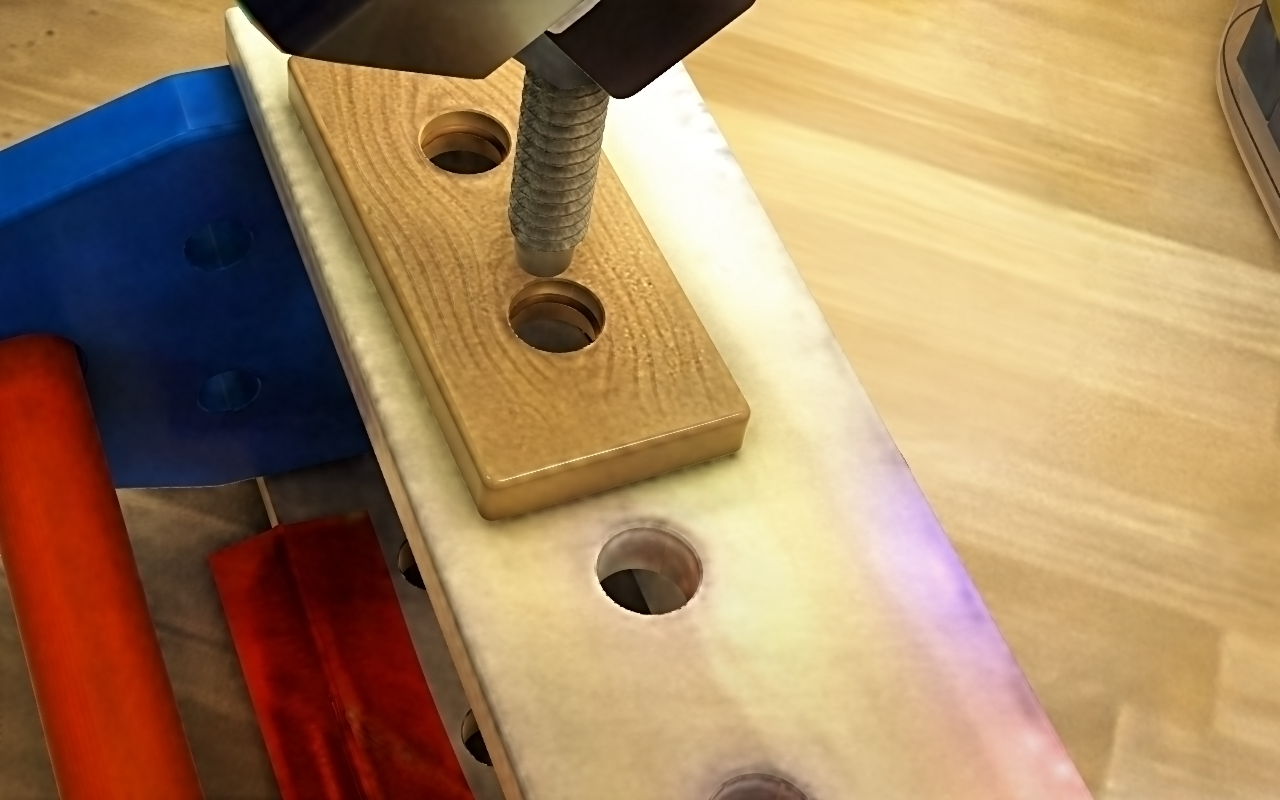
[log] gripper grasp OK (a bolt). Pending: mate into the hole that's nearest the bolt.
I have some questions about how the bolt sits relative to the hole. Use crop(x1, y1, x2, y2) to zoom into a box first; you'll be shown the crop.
crop(290, 70, 650, 430)
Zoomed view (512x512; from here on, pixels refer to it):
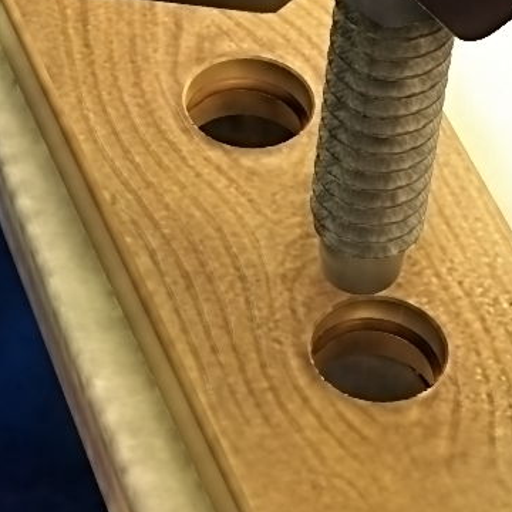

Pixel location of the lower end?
(359, 267)

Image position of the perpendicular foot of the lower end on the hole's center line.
(383, 312)

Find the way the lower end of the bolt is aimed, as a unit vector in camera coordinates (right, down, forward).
[-0.13, 0.61, 0.78]

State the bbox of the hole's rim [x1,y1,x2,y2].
[310, 297, 445, 400]

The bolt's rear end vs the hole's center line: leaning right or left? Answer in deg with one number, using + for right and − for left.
1

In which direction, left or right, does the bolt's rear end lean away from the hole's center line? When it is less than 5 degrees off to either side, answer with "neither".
neither

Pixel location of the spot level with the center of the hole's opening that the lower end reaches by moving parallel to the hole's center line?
(355, 302)

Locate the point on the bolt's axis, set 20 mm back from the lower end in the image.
(379, 125)

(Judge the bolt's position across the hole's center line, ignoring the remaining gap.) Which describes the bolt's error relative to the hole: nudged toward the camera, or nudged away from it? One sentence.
It's nudged away from the camera.

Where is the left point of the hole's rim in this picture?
(310, 339)

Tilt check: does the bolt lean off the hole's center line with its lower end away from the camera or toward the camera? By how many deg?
0 degrees

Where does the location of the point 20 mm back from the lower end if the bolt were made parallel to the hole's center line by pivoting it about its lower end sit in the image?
(376, 124)

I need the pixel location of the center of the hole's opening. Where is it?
(378, 348)

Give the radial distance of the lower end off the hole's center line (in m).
0.0063
